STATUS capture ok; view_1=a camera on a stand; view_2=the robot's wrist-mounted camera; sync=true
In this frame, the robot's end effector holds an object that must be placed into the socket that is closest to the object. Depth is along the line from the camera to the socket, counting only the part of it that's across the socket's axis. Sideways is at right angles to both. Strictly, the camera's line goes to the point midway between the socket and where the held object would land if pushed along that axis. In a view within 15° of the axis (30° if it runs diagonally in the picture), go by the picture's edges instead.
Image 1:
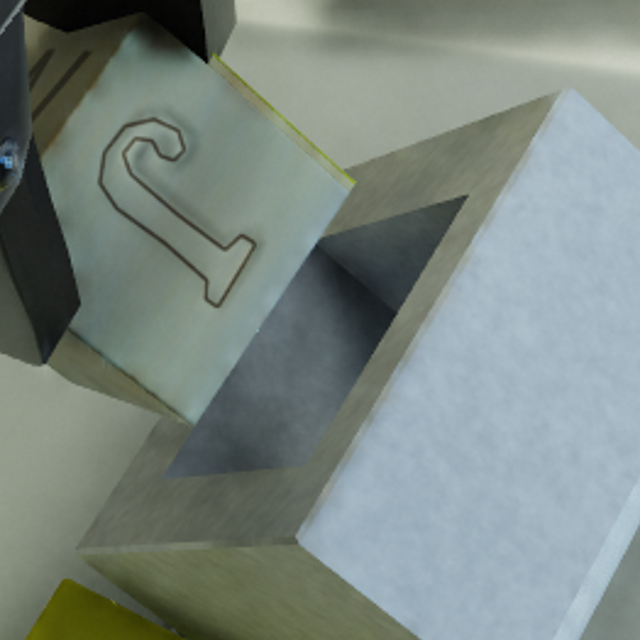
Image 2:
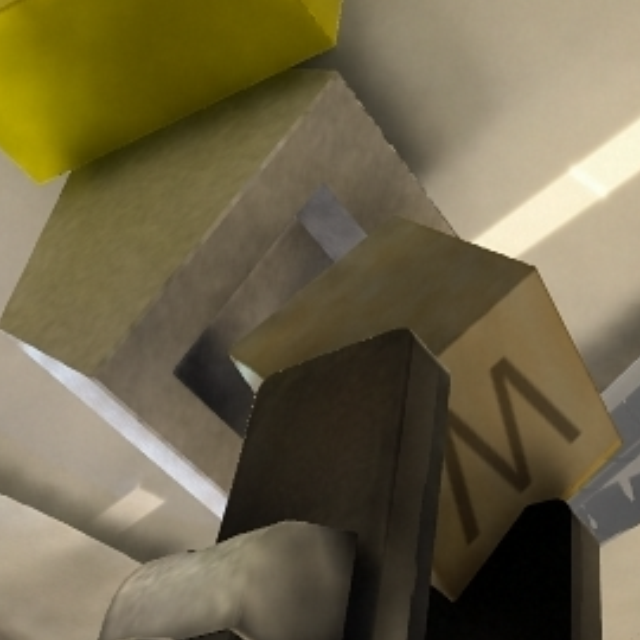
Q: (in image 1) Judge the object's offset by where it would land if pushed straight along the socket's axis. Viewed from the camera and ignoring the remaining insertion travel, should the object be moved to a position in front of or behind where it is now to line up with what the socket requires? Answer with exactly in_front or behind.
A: behind

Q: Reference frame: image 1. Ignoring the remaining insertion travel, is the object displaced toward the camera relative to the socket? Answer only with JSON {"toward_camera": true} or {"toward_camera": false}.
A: {"toward_camera": true}

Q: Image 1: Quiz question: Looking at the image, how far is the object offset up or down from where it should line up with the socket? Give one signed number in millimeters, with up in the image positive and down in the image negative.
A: -2.4 mm

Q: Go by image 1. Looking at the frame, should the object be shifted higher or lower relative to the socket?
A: Higher

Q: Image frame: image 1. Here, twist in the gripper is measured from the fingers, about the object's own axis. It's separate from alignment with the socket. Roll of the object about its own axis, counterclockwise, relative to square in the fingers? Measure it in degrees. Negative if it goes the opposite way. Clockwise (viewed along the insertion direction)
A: -10

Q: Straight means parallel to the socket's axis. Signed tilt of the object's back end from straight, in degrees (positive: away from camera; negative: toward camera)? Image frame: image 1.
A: -10°

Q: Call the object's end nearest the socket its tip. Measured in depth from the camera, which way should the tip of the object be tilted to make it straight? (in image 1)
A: Toward the camera

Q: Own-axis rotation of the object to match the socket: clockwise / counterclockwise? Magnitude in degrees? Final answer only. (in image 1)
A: 9 degrees counterclockwise

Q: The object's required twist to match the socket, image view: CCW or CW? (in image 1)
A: CCW
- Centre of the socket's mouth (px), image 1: (309, 342)
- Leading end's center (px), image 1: (208, 288)
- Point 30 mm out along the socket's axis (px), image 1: (99, 167)
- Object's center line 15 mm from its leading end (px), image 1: (107, 202)
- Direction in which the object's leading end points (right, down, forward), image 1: [0.66, 0.56, 0.51]
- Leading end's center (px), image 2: (362, 359)
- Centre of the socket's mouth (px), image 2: (318, 345)
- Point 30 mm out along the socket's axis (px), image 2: (464, 399)
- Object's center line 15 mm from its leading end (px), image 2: (424, 400)
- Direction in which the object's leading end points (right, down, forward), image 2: [-0.53, -0.17, 0.83]
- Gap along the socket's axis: 13.2 mm
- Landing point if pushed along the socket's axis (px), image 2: (303, 337)
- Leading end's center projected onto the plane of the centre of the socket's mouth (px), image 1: (299, 363)
